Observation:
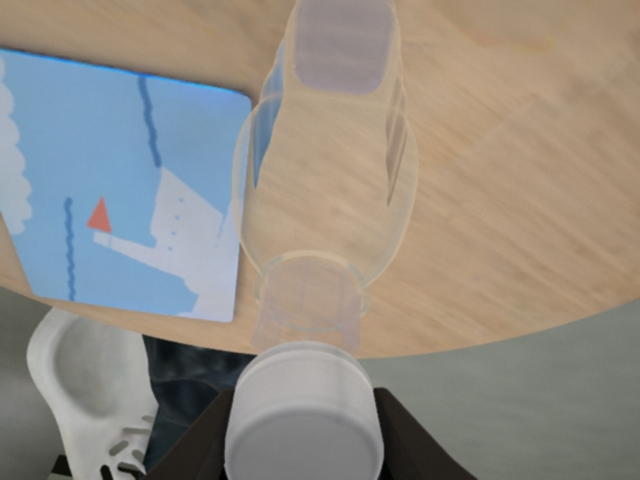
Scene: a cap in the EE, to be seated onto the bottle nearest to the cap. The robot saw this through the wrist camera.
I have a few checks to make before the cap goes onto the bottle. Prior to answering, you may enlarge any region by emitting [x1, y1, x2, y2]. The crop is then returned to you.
[150, 170, 460, 480]
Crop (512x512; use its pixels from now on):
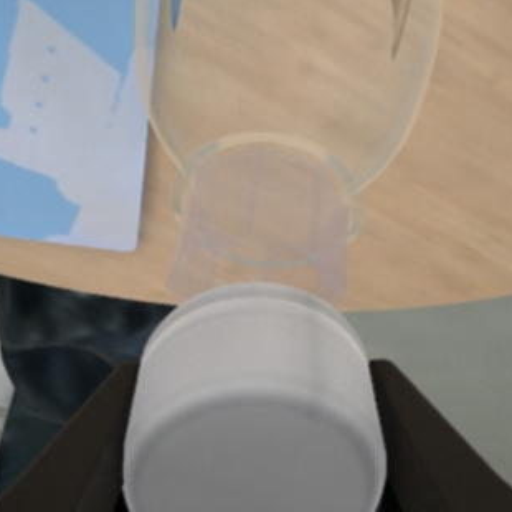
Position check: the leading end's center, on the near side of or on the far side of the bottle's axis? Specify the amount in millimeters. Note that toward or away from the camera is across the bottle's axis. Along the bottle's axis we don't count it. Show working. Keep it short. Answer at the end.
Leading end at (254, 364), bottle at (254, 290)
Gap along the axis ≈ 9.1 mm
Pushed straight on, it lands at (260, 310)
Its miss has a component of 19.1 px to the far side
Scale that way ≈ 3.64 px/mm
Offset = 19.1 / 3.64 = 5.2 mm
So: 5.2 mm to the far side
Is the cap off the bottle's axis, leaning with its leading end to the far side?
yes
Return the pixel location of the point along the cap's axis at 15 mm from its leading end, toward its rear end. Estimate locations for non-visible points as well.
(254, 447)
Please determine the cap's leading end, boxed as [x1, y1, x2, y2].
[146, 275, 361, 444]
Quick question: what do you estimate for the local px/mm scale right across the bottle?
6.7
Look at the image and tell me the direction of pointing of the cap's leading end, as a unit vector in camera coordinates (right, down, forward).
[-0.03, -0.40, 0.91]
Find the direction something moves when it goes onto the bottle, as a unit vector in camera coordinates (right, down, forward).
[0.08, -0.69, 0.72]
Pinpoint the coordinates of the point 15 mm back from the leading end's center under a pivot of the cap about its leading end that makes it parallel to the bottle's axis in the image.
(242, 470)
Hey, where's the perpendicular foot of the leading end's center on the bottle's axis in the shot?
(248, 345)
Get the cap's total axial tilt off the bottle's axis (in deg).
21
